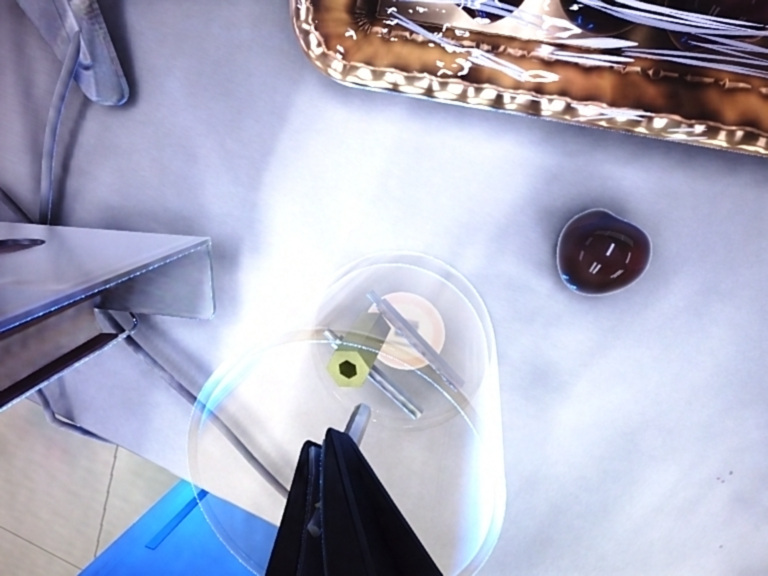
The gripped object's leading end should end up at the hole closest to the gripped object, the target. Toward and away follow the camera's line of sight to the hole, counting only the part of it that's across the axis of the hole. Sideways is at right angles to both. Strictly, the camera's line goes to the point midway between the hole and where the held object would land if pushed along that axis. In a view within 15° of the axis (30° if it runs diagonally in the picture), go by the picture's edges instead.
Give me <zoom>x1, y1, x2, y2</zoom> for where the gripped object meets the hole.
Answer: <zoom>280, 330, 410, 460</zoom>
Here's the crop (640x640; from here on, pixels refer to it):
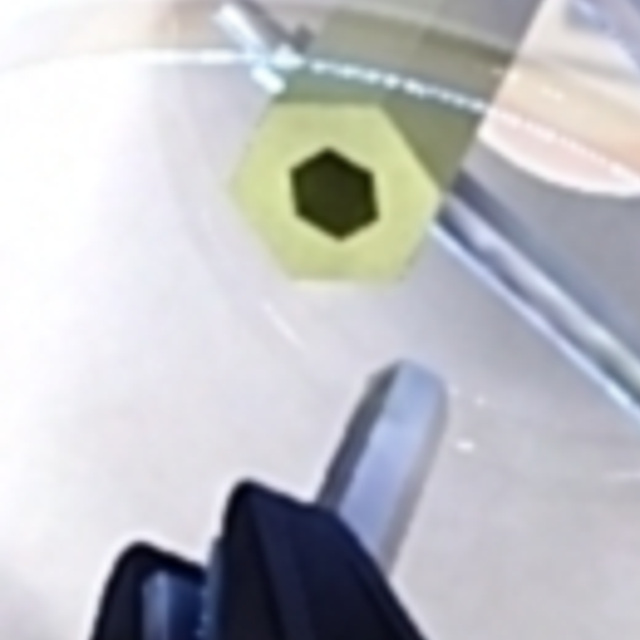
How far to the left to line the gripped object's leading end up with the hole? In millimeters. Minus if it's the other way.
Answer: 10.2
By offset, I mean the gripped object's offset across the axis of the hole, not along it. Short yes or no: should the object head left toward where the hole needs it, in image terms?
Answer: Yes
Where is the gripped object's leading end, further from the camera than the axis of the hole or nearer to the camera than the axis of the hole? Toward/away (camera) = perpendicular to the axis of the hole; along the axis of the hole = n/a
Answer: Further
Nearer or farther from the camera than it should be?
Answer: farther
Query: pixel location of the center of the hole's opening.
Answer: (334, 194)
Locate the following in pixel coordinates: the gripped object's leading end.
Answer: (409, 397)
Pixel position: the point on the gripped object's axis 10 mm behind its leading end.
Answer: (370, 491)
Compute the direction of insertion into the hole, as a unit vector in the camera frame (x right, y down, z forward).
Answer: [0.20, -0.30, 0.93]
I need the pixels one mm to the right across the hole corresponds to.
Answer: 15.3
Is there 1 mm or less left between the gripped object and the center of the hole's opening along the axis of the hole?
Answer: No
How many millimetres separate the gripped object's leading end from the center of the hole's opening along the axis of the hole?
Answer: 10.8 mm
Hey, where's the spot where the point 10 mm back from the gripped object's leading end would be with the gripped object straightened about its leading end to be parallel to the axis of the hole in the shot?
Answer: (368, 488)
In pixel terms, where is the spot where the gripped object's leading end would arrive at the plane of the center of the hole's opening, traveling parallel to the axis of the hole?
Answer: (449, 310)
